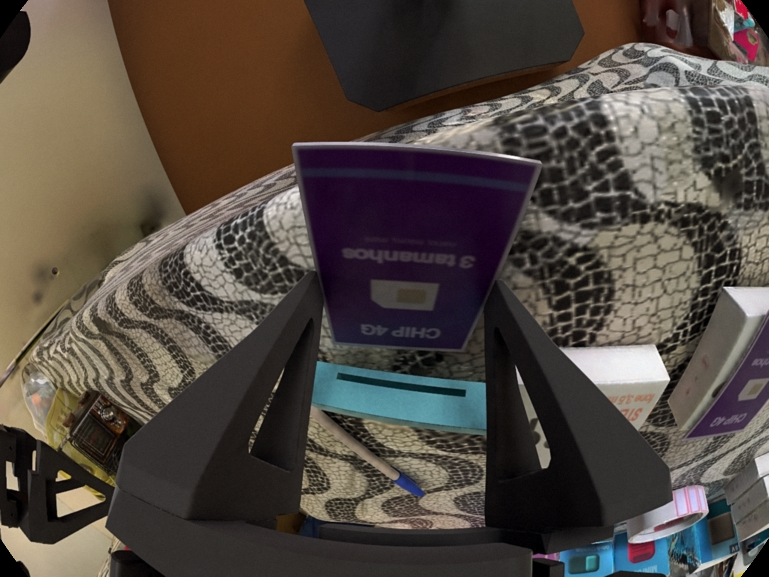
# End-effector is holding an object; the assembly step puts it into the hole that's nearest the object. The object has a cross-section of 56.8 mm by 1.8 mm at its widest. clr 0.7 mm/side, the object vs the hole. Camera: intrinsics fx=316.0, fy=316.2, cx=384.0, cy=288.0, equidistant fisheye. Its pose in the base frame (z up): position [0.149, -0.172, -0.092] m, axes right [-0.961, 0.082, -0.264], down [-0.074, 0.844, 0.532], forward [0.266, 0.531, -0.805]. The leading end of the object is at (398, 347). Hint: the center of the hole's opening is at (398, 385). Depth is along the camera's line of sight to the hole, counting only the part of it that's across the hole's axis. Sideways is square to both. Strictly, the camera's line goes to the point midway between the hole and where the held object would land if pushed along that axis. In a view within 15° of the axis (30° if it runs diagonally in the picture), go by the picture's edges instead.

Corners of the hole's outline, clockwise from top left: (337, 372), (466, 389), (465, 397), (336, 379)
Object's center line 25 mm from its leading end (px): (402, 316)
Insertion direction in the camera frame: [0.19, 0.51, 0.84]
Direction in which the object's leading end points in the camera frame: [-0.02, 0.61, 0.79]
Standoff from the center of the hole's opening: 6.4 mm
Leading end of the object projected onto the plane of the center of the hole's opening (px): (400, 352)
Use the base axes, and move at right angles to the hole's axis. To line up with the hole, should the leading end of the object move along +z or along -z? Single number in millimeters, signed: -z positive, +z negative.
-13.7
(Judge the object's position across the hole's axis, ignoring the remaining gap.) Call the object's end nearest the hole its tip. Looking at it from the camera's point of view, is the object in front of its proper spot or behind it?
behind
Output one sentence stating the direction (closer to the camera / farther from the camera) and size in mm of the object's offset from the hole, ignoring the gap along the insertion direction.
The object is 13.6 mm farther from the camera.
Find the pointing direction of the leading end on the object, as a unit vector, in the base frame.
[0.18, 0.94, -0.30]
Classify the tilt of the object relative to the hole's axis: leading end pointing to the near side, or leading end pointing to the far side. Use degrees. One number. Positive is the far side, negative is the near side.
-0.7
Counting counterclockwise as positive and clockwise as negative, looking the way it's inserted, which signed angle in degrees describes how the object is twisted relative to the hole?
8.3°
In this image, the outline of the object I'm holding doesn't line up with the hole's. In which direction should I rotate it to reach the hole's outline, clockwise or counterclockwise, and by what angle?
Clockwise, 8.3°.
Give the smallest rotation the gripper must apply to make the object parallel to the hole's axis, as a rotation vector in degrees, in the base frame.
[-9, 5, 9]
